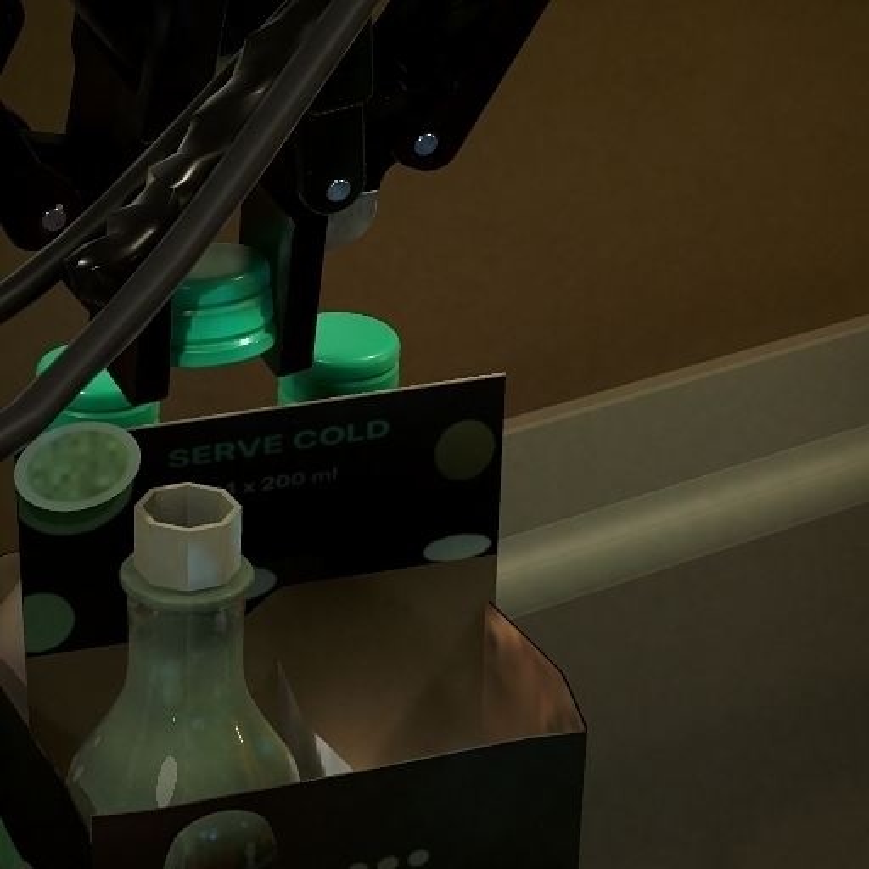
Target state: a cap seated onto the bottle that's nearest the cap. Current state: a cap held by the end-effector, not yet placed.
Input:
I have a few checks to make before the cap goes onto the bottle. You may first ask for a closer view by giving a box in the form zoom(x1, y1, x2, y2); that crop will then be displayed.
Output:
zoom(0, 250, 510, 760)
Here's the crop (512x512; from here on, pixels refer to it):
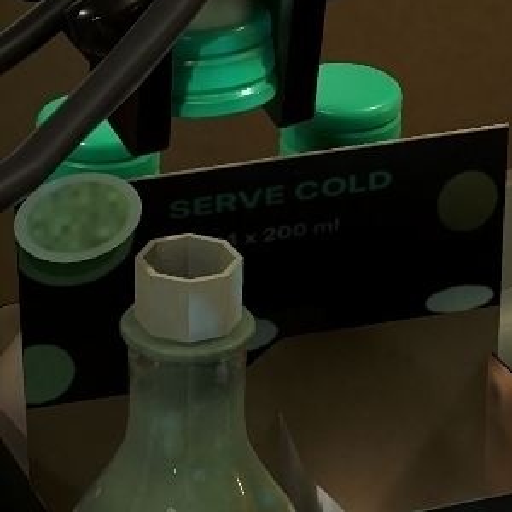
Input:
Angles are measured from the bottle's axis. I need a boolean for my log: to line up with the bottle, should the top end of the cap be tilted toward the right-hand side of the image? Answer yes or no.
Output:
yes
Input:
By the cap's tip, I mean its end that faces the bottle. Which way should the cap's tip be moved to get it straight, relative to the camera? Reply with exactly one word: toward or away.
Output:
away
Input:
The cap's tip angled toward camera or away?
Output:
toward
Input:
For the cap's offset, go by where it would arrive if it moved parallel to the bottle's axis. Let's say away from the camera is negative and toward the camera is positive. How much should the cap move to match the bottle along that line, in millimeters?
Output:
-3.0 mm
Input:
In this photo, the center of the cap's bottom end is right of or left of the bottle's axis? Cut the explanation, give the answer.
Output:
Right
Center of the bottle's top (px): [189, 257]
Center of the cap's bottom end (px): [209, 96]
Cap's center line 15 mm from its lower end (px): [202, 20]
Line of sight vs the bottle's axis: 62 degrees
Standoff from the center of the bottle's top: 36.2 mm
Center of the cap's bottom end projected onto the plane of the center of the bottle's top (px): [206, 265]
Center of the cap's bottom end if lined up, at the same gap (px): [192, 89]
